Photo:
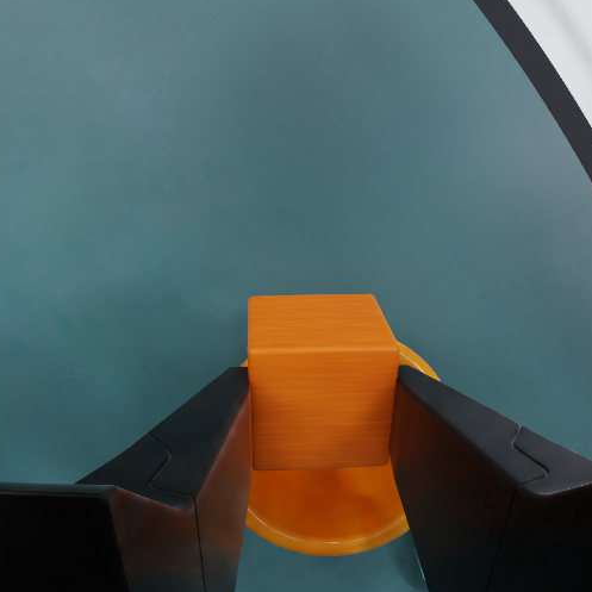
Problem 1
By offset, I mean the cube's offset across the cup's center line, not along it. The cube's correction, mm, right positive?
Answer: 2.2 mm
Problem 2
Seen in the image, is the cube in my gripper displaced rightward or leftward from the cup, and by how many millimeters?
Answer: Leftward, 2.2 mm
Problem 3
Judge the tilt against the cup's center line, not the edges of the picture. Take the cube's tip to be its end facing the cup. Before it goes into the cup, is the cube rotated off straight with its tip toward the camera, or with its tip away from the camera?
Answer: It's rotated with its tip toward the camera.
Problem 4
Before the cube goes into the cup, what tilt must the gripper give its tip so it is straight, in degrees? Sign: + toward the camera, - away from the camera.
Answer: -12°
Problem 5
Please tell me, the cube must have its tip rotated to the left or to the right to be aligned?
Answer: To the right.
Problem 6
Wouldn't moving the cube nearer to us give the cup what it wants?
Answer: No
